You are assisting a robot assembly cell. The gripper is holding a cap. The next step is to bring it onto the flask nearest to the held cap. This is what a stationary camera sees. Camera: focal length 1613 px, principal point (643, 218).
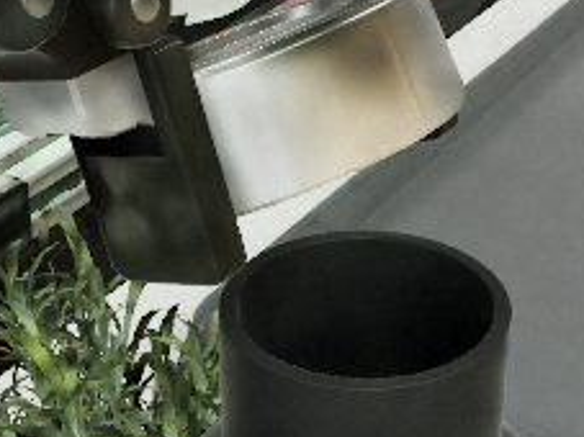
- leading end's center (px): (308, 159)
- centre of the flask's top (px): (367, 302)
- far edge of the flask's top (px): (366, 228)
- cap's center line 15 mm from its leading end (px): (272, 76)
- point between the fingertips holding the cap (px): (308, 220)
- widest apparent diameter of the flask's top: 292 px
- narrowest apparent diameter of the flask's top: 157 px
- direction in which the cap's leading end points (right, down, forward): [0.34, 0.90, 0.27]
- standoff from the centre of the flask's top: 22.9 mm
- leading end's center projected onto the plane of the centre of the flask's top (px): (307, 276)
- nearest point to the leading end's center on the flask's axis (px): (370, 185)
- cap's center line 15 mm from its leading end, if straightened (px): (309, 77)
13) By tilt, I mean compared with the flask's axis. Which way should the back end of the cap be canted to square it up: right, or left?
It should be canted right.
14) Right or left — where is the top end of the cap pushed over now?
It is pushed over to the left.
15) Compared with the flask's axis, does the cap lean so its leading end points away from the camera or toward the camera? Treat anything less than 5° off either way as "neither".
toward
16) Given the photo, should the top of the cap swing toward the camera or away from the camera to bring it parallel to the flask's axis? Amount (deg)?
17° toward
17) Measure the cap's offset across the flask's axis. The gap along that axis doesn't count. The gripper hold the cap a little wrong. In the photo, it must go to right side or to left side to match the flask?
Right side
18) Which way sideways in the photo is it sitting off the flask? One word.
left
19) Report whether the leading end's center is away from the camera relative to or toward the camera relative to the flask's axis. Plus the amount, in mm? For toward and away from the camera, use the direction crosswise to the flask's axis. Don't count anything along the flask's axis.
8.2 mm away
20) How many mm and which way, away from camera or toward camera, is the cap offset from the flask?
8.2 mm away from the camera.
